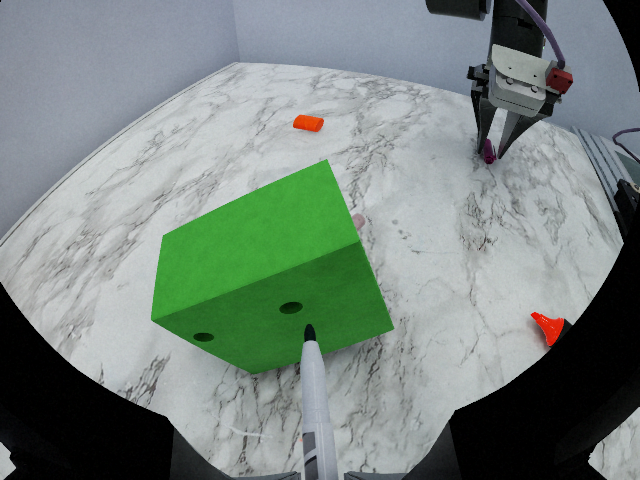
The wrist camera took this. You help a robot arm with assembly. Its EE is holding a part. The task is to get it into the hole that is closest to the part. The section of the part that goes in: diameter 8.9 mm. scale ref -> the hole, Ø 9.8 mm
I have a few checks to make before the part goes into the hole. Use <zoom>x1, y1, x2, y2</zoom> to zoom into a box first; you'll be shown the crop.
<zoom>260, 290, 380, 410</zoom>
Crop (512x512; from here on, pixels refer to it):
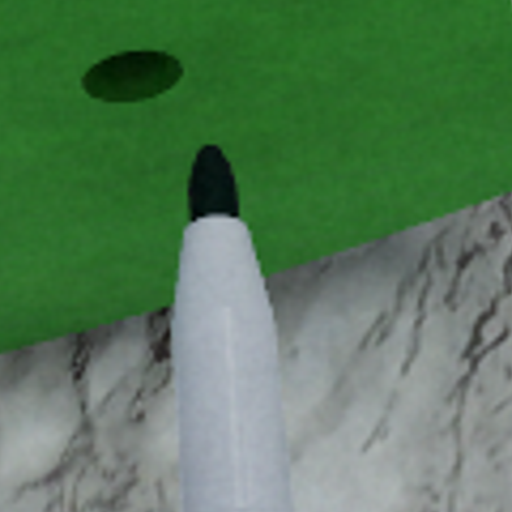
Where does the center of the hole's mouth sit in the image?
(132, 77)
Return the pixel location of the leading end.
(209, 144)
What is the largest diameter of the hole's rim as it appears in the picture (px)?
102
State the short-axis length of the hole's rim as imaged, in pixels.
50
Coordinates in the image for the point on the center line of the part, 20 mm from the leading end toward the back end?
(224, 346)
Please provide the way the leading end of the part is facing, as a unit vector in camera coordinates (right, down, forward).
[-0.08, -0.69, 0.71]
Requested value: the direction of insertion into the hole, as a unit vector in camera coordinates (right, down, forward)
[-0.20, -0.73, 0.65]
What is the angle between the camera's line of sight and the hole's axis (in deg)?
60
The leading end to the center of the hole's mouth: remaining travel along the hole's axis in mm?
9.2 mm
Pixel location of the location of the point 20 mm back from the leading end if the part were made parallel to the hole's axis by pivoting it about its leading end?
(253, 347)
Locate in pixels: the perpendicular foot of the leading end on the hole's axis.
(148, 162)
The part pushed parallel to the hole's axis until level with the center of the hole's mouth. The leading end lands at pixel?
(191, 59)
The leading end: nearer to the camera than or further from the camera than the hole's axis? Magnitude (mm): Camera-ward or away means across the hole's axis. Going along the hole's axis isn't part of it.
1.3 mm nearer
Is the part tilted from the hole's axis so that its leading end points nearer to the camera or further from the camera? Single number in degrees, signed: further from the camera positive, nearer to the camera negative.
4
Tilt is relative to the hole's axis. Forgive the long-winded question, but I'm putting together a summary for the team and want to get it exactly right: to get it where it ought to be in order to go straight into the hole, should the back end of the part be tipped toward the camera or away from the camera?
Away
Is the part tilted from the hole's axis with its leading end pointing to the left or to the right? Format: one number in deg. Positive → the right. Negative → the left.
7
